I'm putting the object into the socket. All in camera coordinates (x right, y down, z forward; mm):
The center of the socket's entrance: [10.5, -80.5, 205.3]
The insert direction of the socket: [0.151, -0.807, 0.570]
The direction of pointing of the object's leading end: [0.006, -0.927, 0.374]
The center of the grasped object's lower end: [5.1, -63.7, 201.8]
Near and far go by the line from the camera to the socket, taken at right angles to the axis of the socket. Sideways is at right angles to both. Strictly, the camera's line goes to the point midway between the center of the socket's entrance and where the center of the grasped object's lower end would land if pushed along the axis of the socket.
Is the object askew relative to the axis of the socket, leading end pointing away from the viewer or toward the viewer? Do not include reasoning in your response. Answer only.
toward

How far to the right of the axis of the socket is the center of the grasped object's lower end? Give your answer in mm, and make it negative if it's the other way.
-2

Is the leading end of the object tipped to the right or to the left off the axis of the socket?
left

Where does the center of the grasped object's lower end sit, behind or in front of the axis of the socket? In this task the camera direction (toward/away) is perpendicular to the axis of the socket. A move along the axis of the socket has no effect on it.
behind
